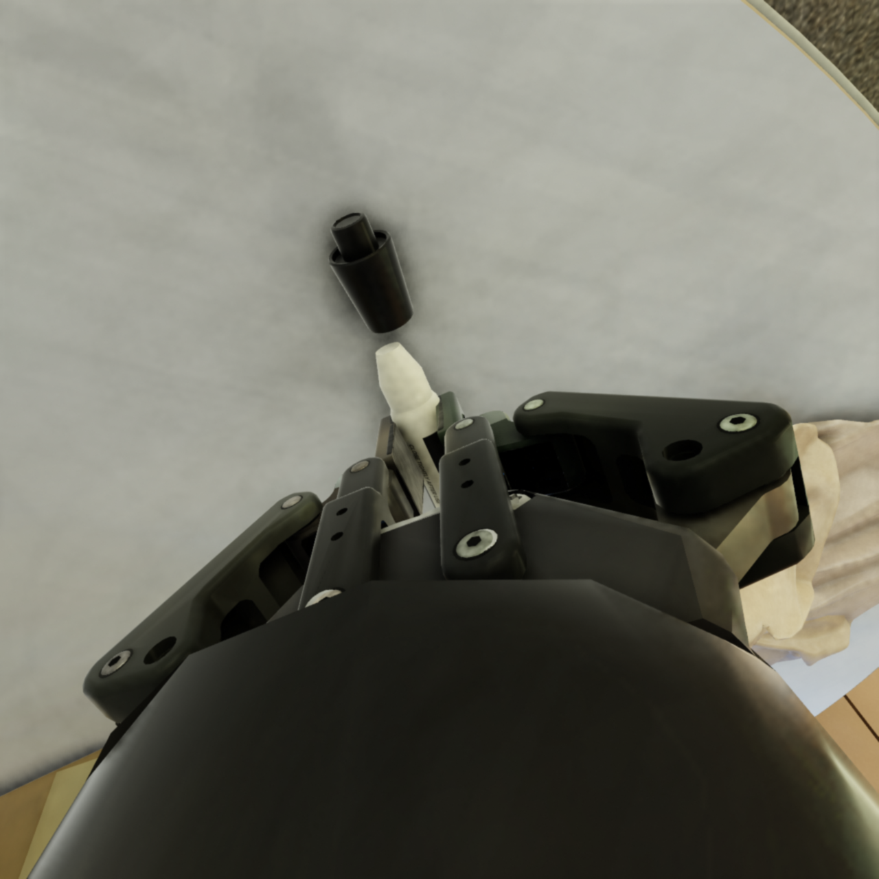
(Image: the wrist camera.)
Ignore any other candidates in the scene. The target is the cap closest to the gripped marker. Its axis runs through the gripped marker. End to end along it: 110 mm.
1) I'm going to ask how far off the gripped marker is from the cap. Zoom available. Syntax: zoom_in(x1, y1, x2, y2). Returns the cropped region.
zoom_in(240, 280, 490, 530)
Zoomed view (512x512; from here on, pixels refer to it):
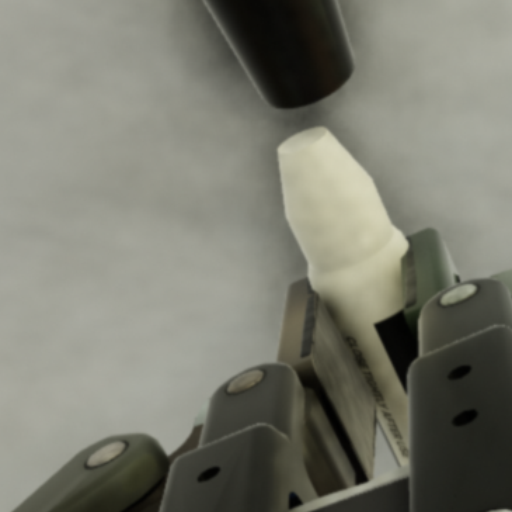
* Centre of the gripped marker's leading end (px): (302, 140)
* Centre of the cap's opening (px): (307, 76)
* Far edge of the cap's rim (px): (297, 56)
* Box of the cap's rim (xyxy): [262, 48, 353, 106]
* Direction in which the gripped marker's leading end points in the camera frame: [-0.36, -0.80, -0.48]
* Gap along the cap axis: 6.4 mm
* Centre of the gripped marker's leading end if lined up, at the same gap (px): (323, 111)
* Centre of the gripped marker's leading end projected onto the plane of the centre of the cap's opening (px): (285, 104)
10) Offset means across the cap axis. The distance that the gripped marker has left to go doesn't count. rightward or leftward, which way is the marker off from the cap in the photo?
leftward
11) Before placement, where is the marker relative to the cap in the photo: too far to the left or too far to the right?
It's too far to the left.
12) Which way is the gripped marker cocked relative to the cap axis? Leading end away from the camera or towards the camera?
Away
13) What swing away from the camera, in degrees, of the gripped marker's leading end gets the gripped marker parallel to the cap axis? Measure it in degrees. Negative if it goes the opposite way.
-13.5
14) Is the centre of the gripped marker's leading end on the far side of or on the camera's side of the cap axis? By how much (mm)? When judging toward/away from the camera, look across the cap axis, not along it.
Camera's side, 4.9 mm
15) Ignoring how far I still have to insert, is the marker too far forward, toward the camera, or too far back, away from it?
It's too far forward.
